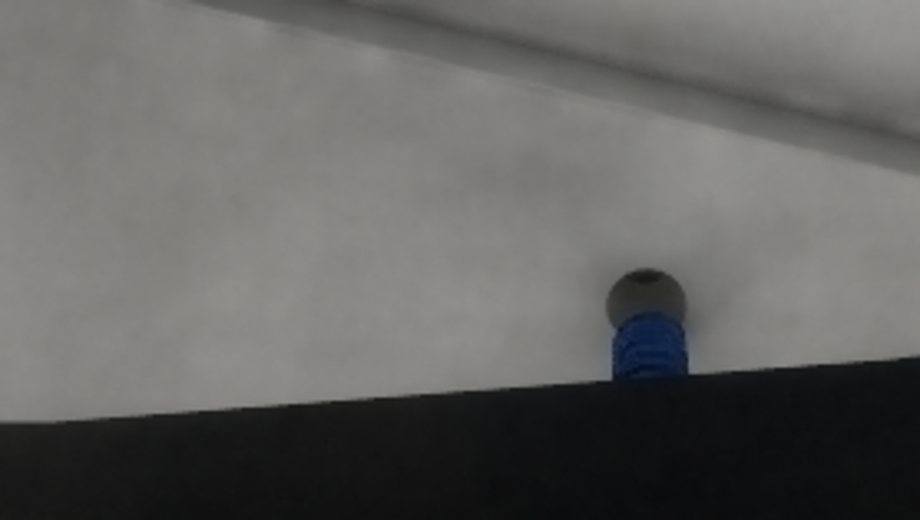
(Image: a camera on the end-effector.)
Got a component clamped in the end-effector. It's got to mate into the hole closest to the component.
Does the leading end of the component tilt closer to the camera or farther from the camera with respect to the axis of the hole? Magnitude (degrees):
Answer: closer, 0.9°

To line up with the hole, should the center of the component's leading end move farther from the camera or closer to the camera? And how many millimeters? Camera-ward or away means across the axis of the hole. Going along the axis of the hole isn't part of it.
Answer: closer, 3 mm

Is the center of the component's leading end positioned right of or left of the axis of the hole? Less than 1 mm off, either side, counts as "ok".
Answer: ok

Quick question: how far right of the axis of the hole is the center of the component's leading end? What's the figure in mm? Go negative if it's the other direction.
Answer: 0

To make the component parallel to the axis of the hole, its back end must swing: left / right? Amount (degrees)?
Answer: right, 0.4°
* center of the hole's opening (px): (646, 306)
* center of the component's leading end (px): (649, 341)
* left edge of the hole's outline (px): (606, 308)
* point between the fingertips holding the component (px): (637, 428)
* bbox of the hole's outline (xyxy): [607, 270, 686, 342]
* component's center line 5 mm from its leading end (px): (650, 366)
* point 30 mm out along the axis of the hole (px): (653, 469)

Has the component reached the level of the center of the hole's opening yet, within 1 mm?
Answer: no
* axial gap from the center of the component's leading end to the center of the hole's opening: 3 mm
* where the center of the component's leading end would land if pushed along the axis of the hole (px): (648, 327)
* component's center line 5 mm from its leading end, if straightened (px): (650, 366)
